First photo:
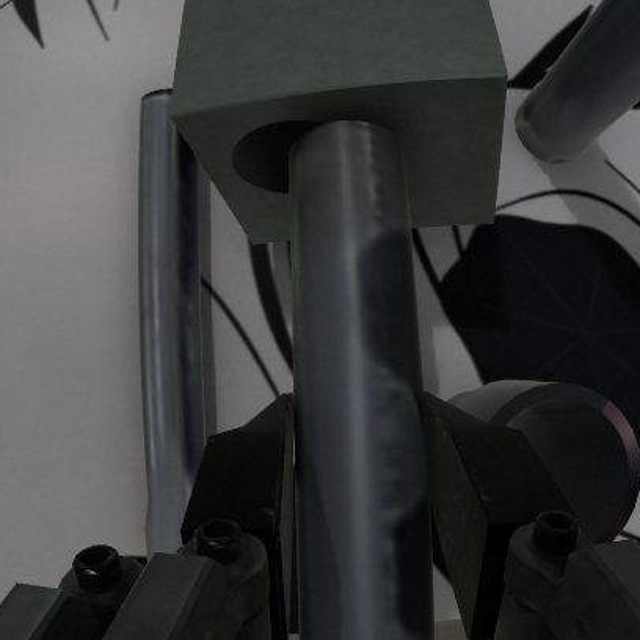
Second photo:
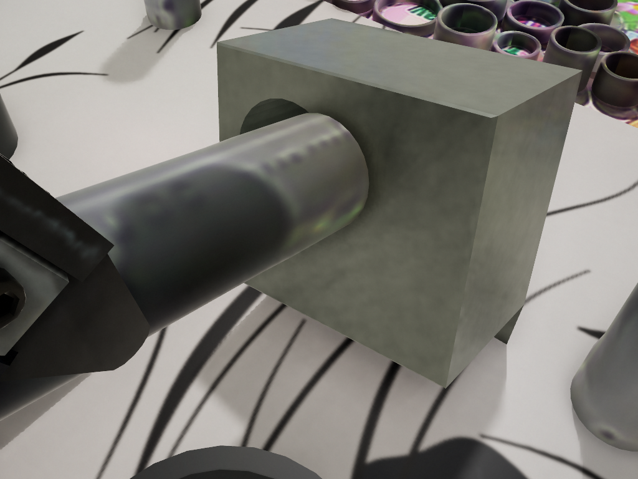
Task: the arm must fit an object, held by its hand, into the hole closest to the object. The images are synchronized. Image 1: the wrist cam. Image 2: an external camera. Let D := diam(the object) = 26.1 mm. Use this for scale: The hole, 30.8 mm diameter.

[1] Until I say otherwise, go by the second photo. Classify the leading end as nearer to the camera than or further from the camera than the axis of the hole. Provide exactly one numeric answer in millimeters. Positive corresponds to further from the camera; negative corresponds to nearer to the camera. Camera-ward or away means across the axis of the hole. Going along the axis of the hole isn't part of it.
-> -11.6
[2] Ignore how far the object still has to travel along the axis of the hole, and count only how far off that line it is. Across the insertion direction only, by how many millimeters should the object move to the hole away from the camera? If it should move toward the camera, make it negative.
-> +11.6 mm
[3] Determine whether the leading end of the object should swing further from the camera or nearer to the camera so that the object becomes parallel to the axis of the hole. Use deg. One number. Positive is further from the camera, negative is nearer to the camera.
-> -1
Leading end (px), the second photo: (320, 171)
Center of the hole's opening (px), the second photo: (285, 164)
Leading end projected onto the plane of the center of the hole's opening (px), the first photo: (345, 146)
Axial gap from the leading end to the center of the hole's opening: 2.6 mm
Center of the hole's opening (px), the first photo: (296, 159)
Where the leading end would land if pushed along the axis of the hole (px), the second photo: (327, 168)
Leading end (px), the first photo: (346, 155)
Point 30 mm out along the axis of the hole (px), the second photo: (188, 206)
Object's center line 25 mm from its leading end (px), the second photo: (240, 207)
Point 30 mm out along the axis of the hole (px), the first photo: (298, 267)
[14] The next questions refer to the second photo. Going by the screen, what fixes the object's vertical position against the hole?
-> Bring it higher
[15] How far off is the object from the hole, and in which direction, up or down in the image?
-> 4.7 mm down
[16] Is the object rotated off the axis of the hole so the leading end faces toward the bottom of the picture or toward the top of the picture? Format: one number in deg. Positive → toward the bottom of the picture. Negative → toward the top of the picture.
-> +1
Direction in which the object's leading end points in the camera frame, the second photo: [0.61, -0.35, 0.71]
